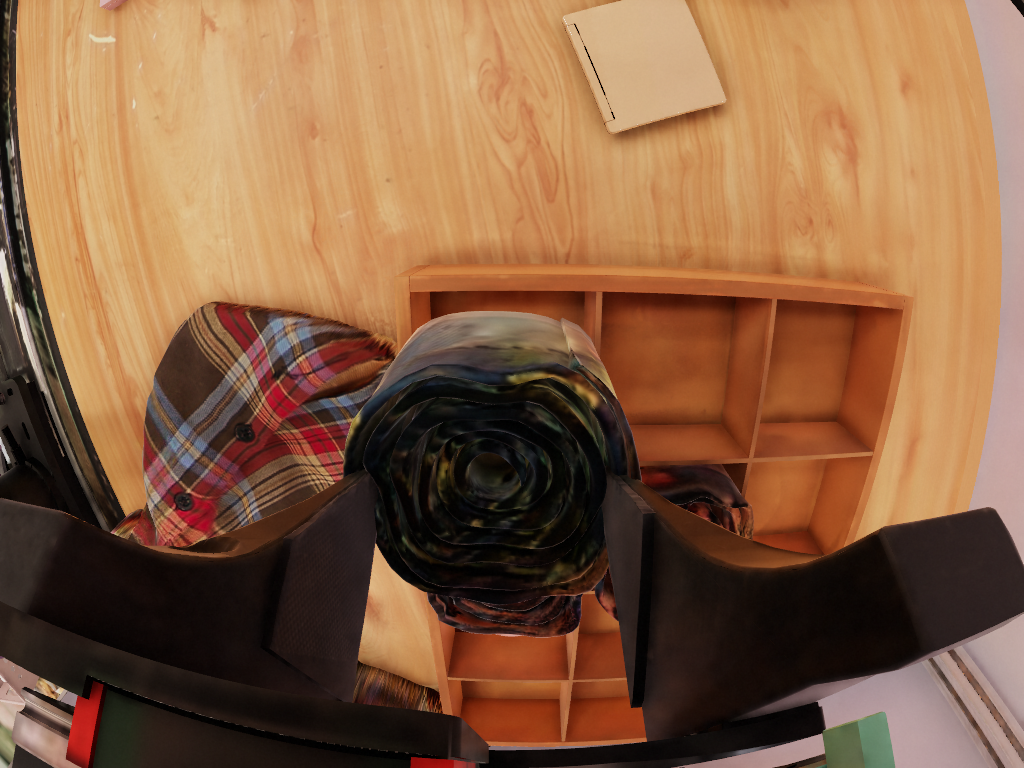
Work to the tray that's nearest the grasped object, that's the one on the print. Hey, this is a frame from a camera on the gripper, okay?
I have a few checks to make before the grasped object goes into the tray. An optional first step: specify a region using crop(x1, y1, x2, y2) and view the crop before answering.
crop(260, 160, 660, 560)
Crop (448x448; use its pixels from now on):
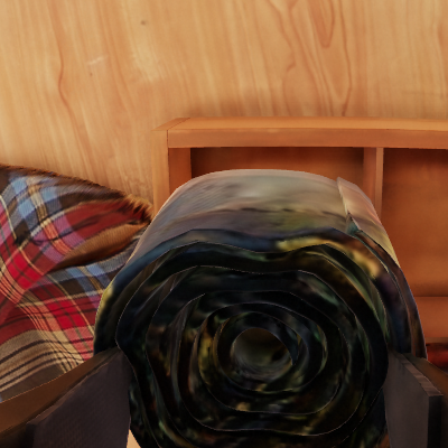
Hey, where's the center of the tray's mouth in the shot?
x=272, y=247
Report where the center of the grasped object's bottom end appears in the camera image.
x=268, y=280
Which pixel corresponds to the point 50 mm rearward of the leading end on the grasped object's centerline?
x=262, y=360
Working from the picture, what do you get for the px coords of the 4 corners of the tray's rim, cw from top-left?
x=167, y=146, x=377, y=146, x=368, y=338, x=180, y=336
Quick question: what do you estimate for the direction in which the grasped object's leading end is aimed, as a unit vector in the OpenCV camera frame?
[0.01, -0.38, 0.93]
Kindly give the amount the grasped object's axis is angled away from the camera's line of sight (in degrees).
25.4°
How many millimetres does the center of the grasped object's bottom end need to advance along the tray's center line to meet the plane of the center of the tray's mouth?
33.6 mm
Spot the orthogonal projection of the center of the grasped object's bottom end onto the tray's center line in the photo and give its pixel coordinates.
x=268, y=278
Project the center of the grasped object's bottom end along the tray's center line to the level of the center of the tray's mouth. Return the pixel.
x=273, y=249
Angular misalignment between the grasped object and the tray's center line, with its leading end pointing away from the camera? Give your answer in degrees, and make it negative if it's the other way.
-3.1
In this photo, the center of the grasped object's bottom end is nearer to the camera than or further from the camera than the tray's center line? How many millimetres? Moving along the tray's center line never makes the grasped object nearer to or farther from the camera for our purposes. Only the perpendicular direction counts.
Further, 0.6 mm
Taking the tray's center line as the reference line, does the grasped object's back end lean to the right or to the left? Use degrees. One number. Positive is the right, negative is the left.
1.4
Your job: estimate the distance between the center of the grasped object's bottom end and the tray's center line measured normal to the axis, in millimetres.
0.7 mm
